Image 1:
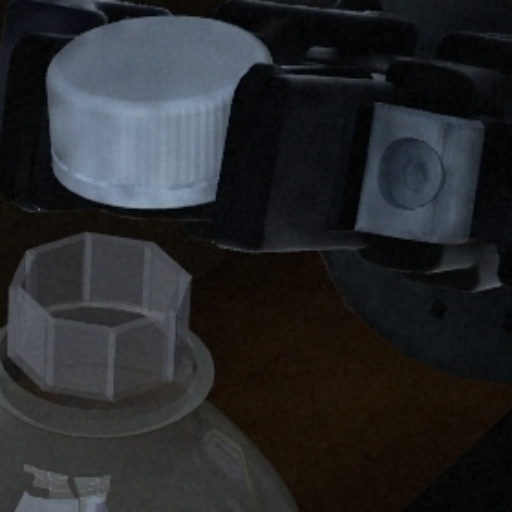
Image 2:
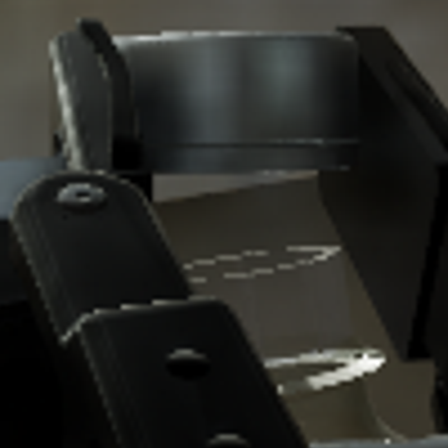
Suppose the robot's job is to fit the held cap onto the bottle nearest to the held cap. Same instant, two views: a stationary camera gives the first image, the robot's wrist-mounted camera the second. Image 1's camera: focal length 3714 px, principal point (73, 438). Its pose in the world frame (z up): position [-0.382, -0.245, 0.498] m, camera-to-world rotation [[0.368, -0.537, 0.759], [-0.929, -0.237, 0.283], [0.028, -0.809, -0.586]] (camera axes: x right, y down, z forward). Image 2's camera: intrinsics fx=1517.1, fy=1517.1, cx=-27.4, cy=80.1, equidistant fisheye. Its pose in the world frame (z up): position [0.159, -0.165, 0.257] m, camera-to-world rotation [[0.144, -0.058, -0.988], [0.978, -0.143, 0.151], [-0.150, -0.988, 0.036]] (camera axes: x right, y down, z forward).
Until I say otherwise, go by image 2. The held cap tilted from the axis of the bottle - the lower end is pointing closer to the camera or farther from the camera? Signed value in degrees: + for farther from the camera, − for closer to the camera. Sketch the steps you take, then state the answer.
If it were straight, the held cap would be seen about 87° from end-on
It's seen about 87° from end-on
Its top leans 87 - 87 = 0°
Answer: 0

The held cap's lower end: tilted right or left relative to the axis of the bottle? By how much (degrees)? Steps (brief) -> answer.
Lower end at (231, 165)
10 mm back along its center line: (230, 74)
If it were straight, that would be at (217, 75)
The difference has a component of 12.5 px right
At about 9.09 px/mm, that's 12.5 / 9.09 = 1.4 mm
Its top leans asin(1.4 / 10) = 8° that way, so its lower end points left
Answer: Left, 8°

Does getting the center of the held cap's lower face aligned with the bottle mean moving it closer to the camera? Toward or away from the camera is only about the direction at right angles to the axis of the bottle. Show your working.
Image 2: lower end at (231, 165), bottle at (244, 263)
Image 1: lower end at (164, 159), bottle at (100, 281)
Let g be the gap along the axis, d the offset away from image 2's camera, and s the offset to the right in image 2
s ≈ 0.2 mm
In image 2 it looks 10.9 mm out along the axis: 0.99 g + 0.11 d = 10.9
In image 1 it looks 7.6 mm across the axis (right is positive): -0.61 d - 0.79 s = 7.6
Solving: g = 12.4 mm, d = -12.7 mm
Answer: No
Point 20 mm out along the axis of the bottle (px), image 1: (105, 146)
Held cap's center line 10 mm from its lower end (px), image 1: (160, 87)
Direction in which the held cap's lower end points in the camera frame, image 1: [0.07, 0.86, 0.50]
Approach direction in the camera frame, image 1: [-0.03, 0.81, 0.59]
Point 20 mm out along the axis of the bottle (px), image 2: (219, 96)
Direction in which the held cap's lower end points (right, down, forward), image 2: [0.02, 1.00, 0.00]
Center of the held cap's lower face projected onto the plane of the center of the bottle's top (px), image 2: (247, 275)
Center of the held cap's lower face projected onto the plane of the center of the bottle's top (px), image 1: (160, 240)
